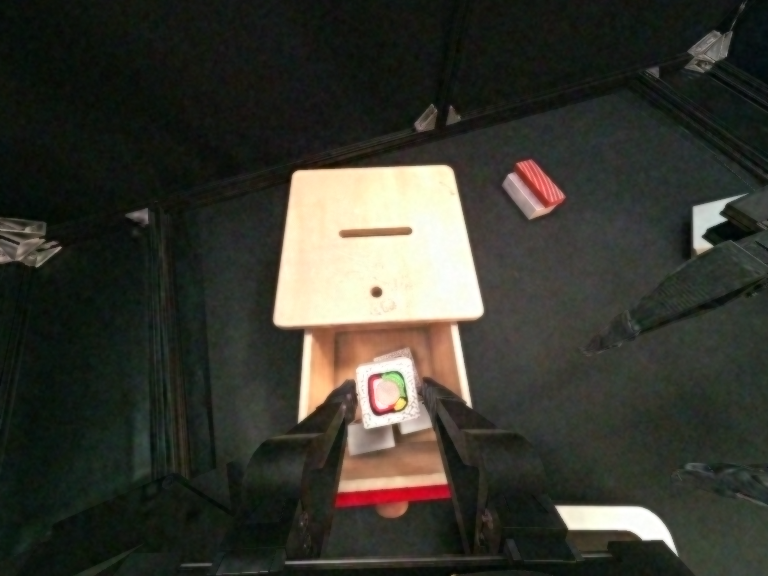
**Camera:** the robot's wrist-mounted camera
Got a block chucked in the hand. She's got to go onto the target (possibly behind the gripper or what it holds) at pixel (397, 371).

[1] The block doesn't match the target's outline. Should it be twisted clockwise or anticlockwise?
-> anticlockwise
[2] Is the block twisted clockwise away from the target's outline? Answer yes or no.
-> Yes
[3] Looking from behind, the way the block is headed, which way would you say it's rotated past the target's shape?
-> Clockwise.
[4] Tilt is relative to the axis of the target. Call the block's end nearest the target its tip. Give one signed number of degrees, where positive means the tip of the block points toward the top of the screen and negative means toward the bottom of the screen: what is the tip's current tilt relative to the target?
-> 9
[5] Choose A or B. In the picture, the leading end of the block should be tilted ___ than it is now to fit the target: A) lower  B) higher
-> A
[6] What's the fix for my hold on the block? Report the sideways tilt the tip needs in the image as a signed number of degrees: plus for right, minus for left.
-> 4°
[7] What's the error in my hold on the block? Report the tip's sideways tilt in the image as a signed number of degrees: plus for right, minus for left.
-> -4°
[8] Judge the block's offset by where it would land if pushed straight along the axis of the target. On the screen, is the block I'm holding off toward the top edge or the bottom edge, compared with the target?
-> bottom
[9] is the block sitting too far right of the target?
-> no
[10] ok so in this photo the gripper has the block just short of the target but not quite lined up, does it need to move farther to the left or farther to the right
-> farther to the right
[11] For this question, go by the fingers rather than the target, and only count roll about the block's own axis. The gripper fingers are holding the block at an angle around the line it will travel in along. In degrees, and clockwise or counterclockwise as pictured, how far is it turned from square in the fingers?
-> 6 degrees, counterclockwise
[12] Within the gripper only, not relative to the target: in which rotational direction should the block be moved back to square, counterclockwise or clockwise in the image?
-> Clockwise
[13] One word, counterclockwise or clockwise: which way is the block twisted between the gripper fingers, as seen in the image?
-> counterclockwise
